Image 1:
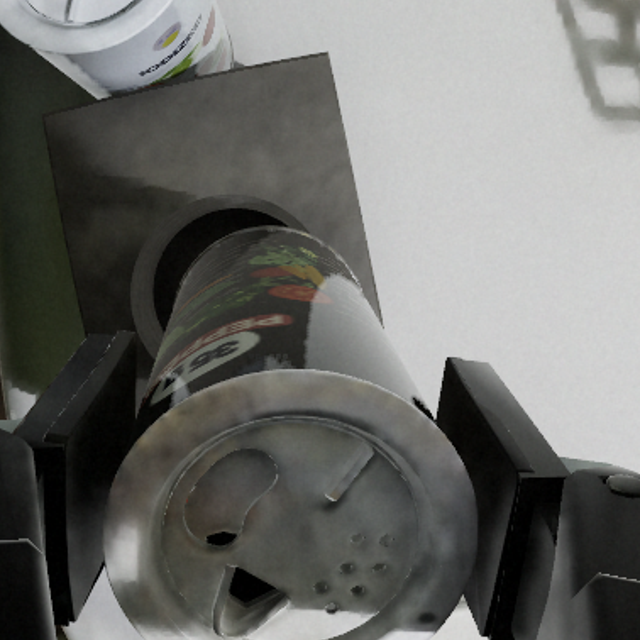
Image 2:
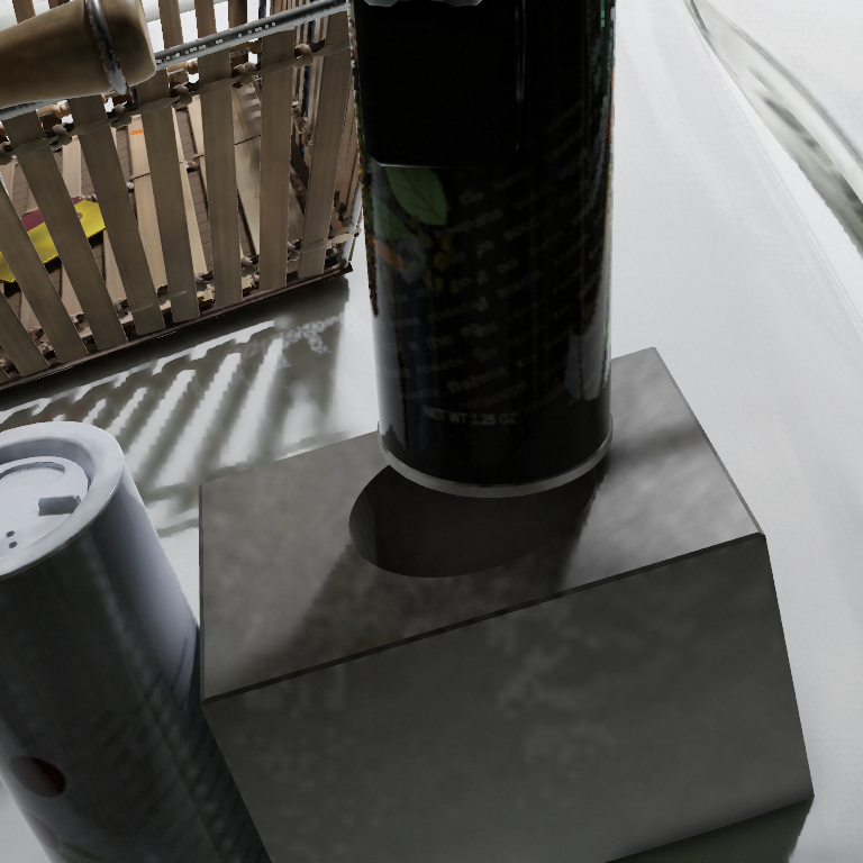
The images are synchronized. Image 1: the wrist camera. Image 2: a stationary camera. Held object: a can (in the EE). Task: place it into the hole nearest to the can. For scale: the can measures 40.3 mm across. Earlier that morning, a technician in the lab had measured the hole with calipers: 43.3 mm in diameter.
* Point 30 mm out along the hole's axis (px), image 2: x=424, y=346
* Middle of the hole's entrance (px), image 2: x=470, y=496
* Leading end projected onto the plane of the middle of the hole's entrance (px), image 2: x=503, y=462
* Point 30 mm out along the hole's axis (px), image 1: x=222, y=298
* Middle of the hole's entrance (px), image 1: x=229, y=294
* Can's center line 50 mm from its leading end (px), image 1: x=277, y=408
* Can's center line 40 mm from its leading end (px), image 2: x=488, y=219
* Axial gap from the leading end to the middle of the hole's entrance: 6 mm
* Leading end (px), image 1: x=269, y=321
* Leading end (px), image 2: x=494, y=433
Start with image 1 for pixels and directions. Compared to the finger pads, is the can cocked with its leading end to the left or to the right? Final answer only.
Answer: Left
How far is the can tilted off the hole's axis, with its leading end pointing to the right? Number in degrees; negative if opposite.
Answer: -1
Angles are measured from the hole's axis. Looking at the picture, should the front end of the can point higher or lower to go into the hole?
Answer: lower
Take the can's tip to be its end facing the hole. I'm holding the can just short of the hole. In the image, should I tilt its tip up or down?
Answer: Down
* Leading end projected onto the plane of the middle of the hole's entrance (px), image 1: x=269, y=319
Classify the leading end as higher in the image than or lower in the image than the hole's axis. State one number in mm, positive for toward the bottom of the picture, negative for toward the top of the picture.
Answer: 6
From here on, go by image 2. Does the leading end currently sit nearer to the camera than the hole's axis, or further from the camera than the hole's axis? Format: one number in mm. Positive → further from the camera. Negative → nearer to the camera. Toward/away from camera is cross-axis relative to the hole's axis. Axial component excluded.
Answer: 7
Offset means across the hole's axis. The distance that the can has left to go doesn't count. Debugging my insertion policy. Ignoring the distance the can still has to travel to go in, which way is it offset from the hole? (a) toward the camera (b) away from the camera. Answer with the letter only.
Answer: b
